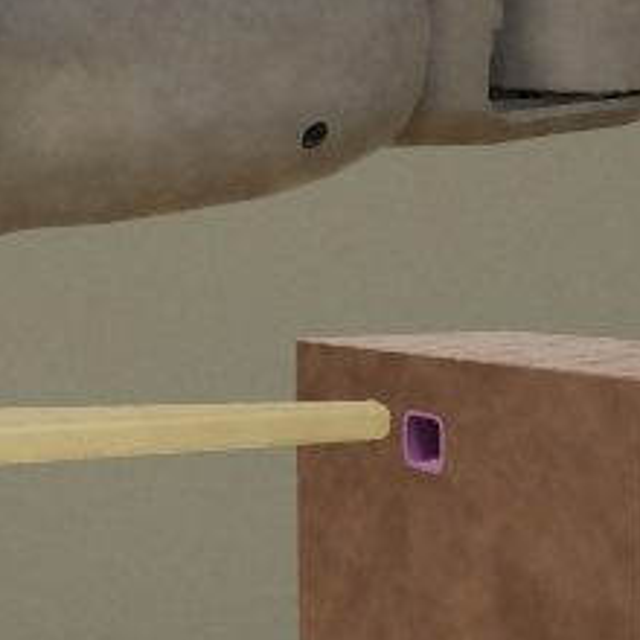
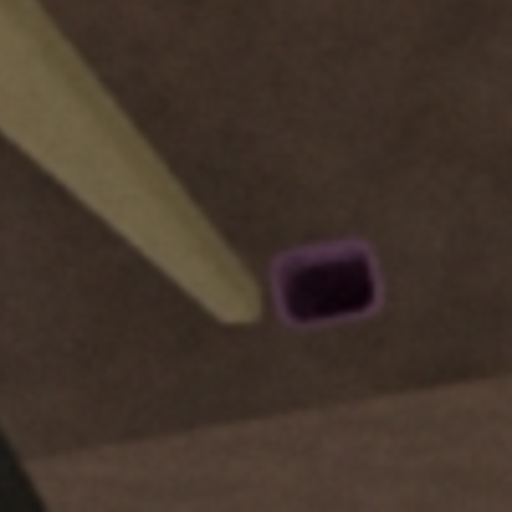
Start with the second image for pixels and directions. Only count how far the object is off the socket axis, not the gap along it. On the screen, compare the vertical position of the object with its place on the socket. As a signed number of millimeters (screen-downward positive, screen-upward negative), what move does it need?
-2 mm
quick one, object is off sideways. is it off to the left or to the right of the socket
to the left
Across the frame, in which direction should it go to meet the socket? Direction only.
right
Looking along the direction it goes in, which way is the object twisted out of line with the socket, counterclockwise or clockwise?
It's twisted 7° clockwise out of line.
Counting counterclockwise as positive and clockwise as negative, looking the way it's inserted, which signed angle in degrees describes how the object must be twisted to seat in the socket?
7°
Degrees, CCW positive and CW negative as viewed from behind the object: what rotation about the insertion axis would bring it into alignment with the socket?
7°
